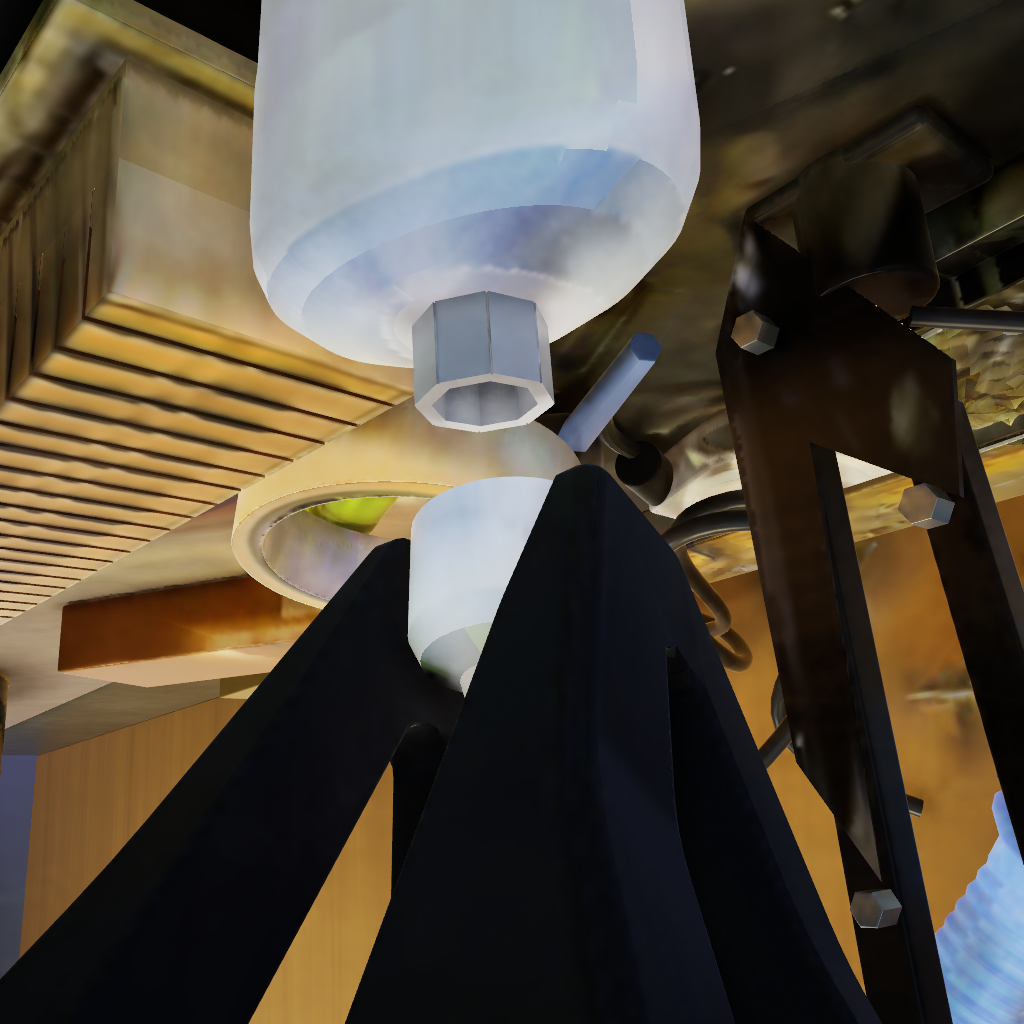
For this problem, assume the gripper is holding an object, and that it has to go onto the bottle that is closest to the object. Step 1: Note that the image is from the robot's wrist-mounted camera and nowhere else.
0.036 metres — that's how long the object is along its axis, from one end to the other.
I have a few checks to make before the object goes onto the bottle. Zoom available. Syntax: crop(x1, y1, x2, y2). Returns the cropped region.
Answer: crop(370, 300, 700, 630)
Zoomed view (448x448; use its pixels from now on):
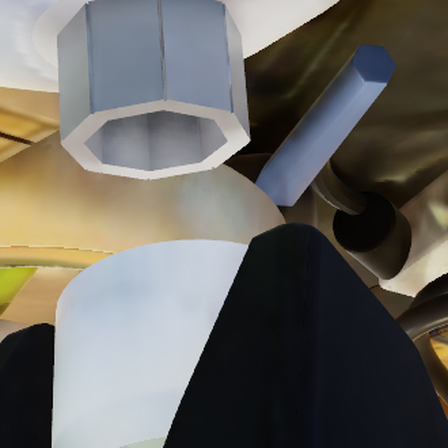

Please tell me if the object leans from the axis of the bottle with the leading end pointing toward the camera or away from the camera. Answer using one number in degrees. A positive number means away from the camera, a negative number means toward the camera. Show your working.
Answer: If it were straight, the object would be seen about 73° from end-on
It's seen about 59° from end-on
Its back end leans 73 - 59 = 14° toward the camera, so its leading end points away from the camera
Final answer: 14

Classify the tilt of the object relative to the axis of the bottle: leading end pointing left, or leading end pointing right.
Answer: Right

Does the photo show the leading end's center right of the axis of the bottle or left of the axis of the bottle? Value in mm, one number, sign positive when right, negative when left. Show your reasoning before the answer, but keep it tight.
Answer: Leading end at (191, 316), bottle at (155, 142)
Gap along the axis ≈ 12.7 mm
Pushed straight on, it lands at (178, 125)
Its miss has a component of 23.9 px right
Scale that way ≈ 15.46 px/mm
Offset = 23.9 / 15.46 = 1.5 mm
Final answer: 1.5

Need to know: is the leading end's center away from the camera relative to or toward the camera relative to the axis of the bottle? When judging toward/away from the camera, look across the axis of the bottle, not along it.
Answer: Toward

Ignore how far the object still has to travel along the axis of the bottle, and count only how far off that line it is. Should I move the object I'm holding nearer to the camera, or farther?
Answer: I should move it farther.

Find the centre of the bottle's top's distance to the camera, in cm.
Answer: 8.7 cm

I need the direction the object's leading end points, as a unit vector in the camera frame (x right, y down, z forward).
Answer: [-0.03, -0.84, 0.54]

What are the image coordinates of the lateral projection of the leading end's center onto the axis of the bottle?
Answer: (166, 328)
